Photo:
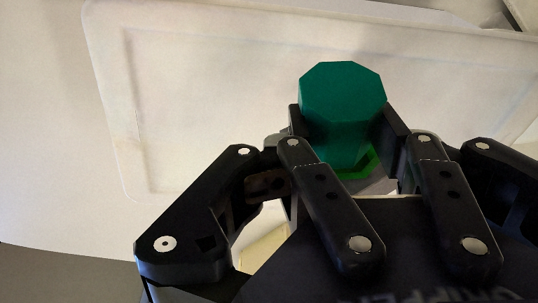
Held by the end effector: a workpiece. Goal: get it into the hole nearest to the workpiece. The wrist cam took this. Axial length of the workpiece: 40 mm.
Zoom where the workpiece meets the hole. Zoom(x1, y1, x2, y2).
zoom(250, 40, 430, 220)
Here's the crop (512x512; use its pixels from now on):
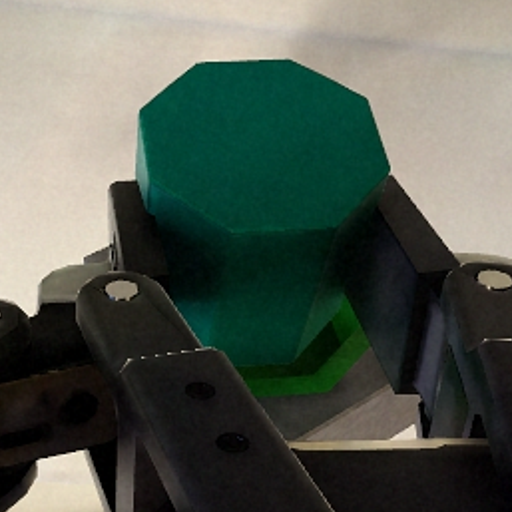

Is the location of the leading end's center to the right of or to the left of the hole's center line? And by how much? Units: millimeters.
left, 3.4 mm

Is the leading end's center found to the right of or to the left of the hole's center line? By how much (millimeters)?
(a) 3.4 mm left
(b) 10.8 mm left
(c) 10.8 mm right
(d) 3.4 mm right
a

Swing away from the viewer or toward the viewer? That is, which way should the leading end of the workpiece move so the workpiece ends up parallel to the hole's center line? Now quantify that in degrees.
toward, 11°

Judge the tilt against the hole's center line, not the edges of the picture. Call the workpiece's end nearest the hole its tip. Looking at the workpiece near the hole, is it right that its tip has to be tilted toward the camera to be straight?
Yes

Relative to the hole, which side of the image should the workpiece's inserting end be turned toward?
Right

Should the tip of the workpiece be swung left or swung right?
It should be swung right.
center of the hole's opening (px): (247, 303)
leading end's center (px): (231, 284)
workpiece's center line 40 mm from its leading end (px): (263, 134)
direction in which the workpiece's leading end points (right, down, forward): [0.03, 0.56, 0.83]
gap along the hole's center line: 4.8 mm
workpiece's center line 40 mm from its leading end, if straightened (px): (249, 104)
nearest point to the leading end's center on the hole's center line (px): (249, 285)
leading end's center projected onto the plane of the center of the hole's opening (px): (229, 302)
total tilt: 11°
